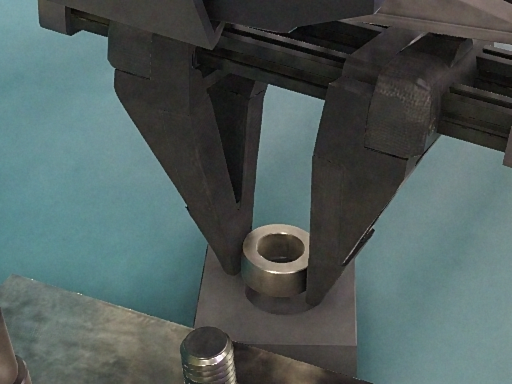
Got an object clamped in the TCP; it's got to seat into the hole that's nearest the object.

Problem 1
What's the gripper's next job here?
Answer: Swing the object's top 4.8° left, pivoting on its leading end. Move the object 2.1 mm right. Then guide it straight in.
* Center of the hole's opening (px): (286, 285)
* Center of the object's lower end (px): (278, 271)
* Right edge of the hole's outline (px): (328, 283)
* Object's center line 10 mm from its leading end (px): (280, 248)
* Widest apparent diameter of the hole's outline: 84 px
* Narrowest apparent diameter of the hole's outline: 57 px
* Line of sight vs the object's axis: 49.1°
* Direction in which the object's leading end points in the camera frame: [-0.03, 0.81, 0.59]
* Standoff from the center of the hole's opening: 5.6 mm
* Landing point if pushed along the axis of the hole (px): (279, 284)
